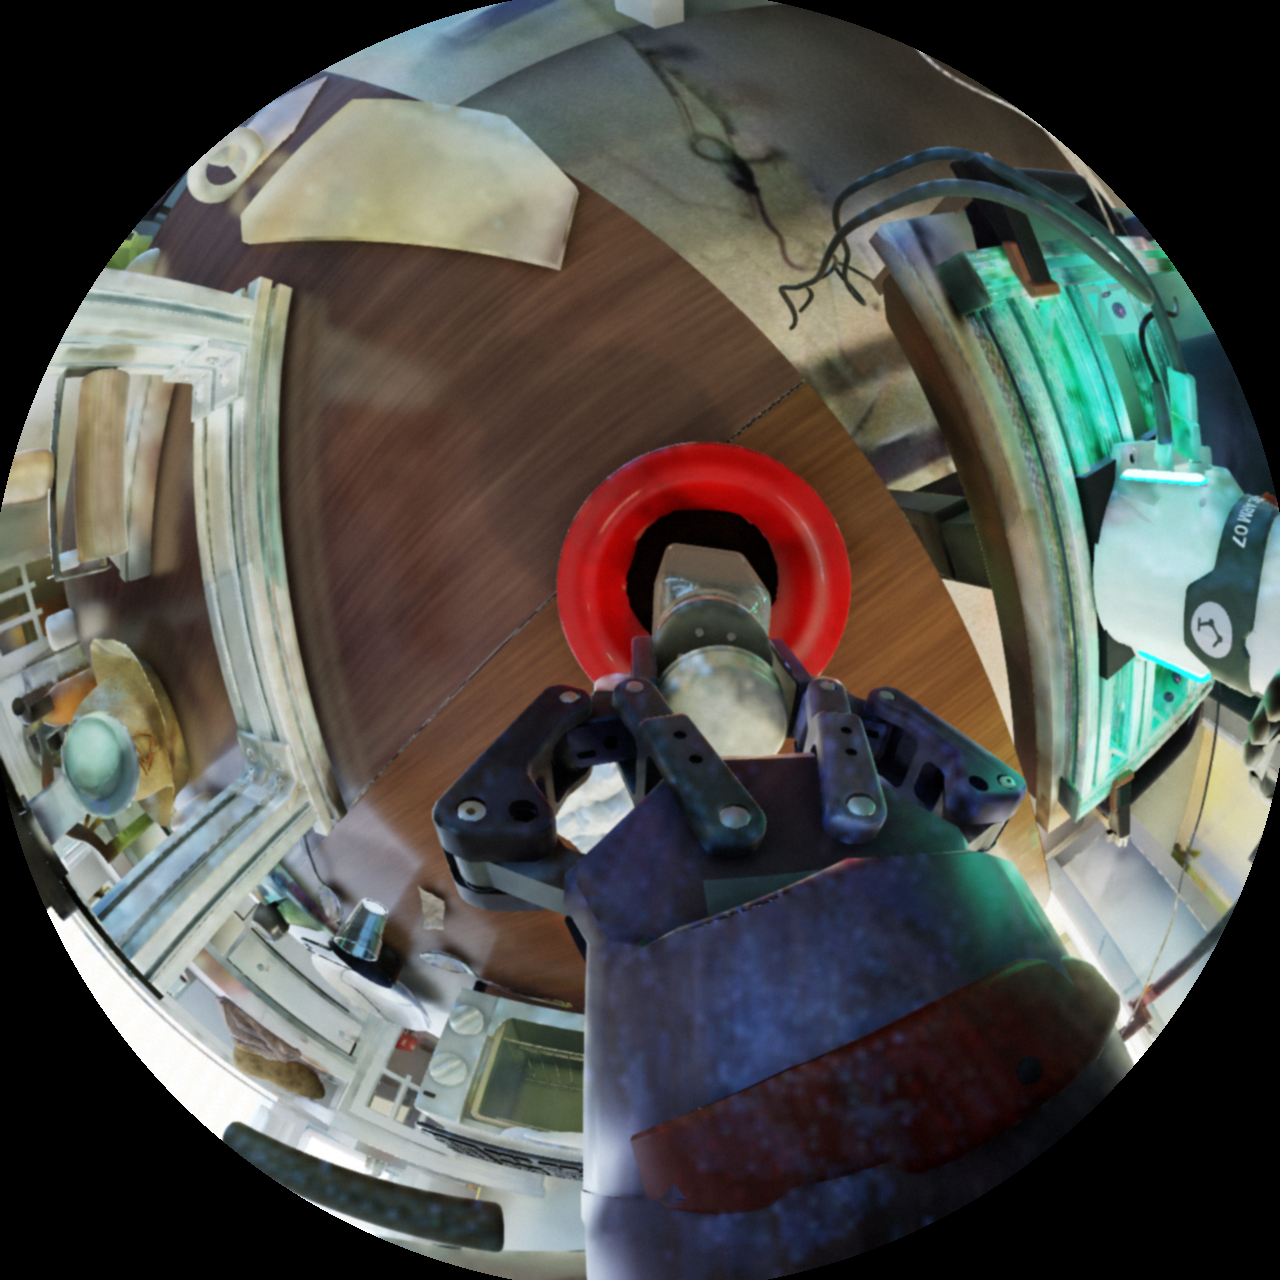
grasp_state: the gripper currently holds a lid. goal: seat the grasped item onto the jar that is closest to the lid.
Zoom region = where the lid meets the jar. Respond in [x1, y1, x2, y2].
[440, 510, 780, 850]
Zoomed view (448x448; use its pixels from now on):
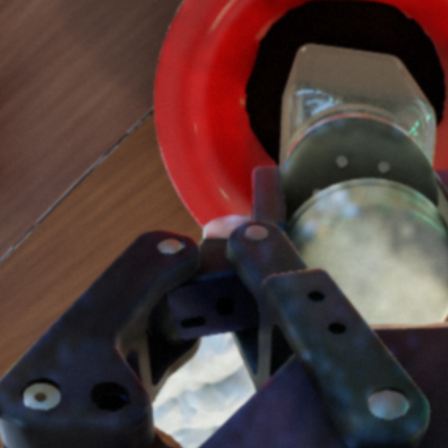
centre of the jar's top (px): [359, 201]
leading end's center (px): [367, 261]
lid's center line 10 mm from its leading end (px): [374, 284]
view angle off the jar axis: 22 degrees
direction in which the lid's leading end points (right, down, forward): [-0.01, -0.41, 0.91]
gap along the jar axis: 4.9 mm
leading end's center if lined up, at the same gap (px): [360, 208]
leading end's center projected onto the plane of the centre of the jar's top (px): [366, 253]

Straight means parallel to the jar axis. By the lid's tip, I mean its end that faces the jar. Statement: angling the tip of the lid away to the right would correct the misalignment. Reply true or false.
true

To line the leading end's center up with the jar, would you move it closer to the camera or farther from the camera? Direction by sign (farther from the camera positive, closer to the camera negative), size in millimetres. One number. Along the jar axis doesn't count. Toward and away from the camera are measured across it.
-14.8

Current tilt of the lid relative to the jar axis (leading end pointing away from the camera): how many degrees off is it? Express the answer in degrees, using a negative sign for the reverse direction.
-7
